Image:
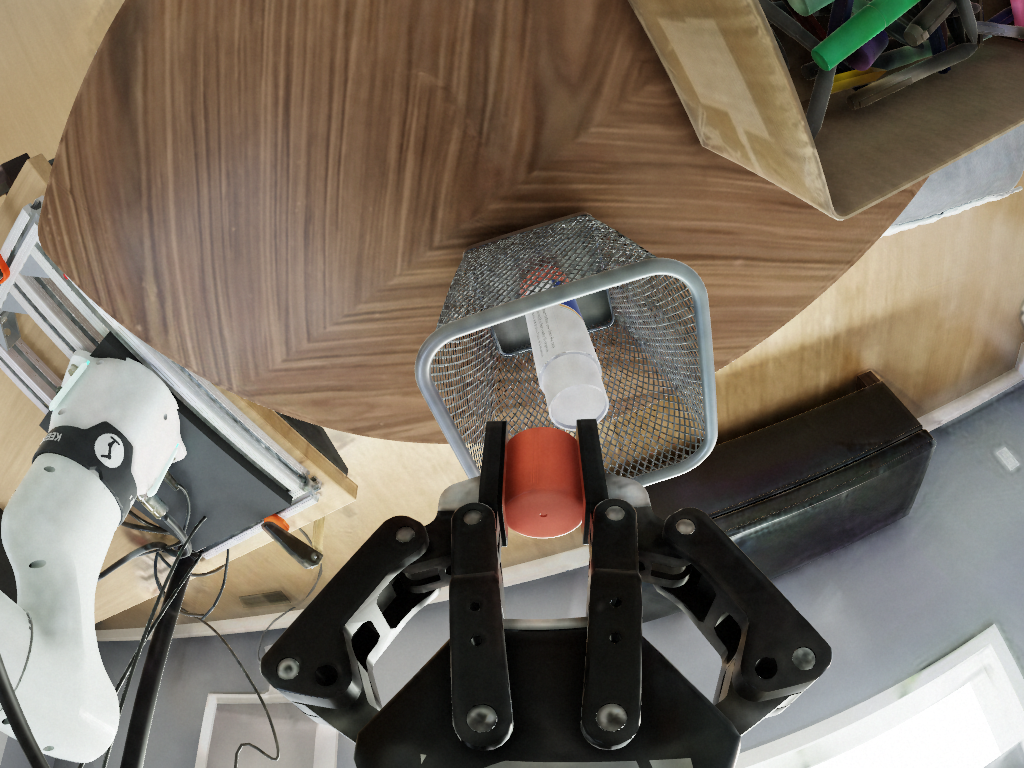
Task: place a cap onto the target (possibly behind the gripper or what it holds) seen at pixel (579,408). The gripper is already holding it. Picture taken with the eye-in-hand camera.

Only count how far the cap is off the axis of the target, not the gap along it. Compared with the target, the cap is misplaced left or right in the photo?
Left
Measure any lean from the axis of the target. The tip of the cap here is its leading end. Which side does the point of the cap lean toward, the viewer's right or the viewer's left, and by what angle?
The viewer's right, 6°
